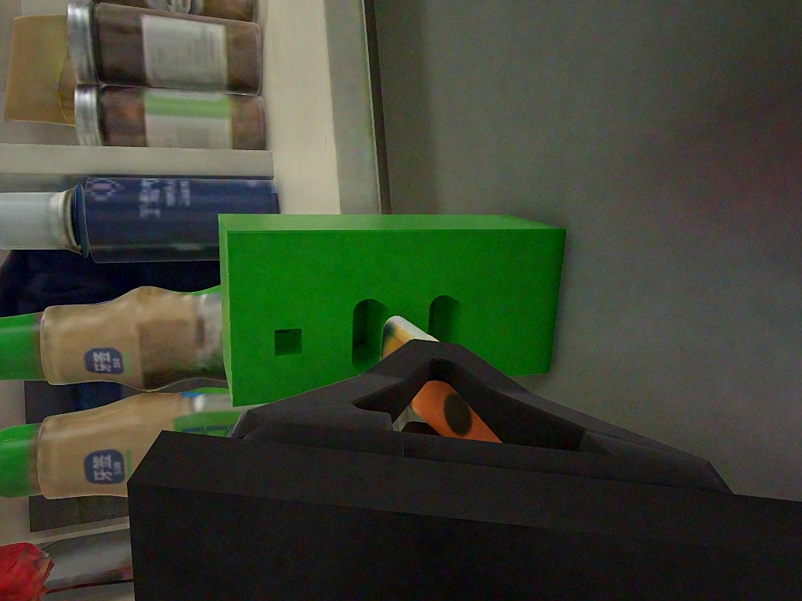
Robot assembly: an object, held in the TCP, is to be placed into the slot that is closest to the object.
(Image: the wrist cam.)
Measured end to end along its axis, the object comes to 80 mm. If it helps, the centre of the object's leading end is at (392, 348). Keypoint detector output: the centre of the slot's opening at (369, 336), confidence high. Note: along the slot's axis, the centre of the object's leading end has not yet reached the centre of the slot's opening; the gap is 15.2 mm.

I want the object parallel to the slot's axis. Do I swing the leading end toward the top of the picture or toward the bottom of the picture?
Down

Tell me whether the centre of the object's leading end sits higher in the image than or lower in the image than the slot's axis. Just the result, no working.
Higher

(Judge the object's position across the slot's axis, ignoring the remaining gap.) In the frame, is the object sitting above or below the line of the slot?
Above
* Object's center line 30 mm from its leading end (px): (455, 397)
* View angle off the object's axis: 44°
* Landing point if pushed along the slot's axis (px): (376, 332)
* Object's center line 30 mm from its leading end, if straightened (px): (432, 388)
